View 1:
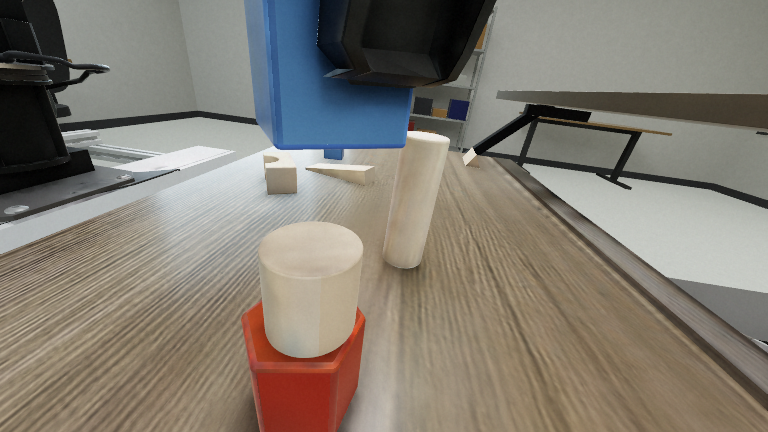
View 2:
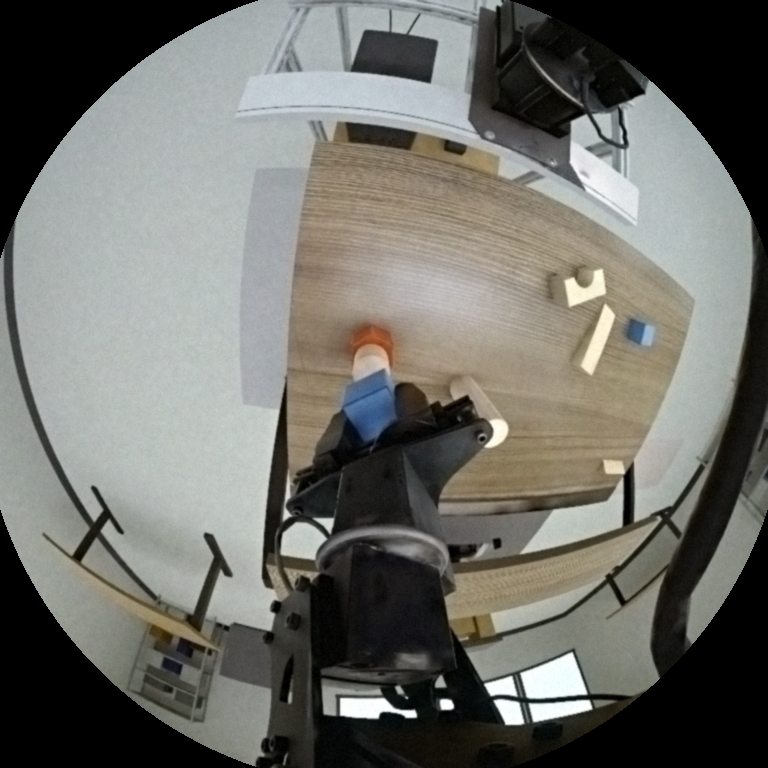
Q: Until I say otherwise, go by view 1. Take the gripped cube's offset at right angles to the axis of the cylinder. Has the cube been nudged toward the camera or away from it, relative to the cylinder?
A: Away from it

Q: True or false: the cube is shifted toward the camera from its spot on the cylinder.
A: False

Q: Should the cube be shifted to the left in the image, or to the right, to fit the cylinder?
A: It should be shifted to the left.
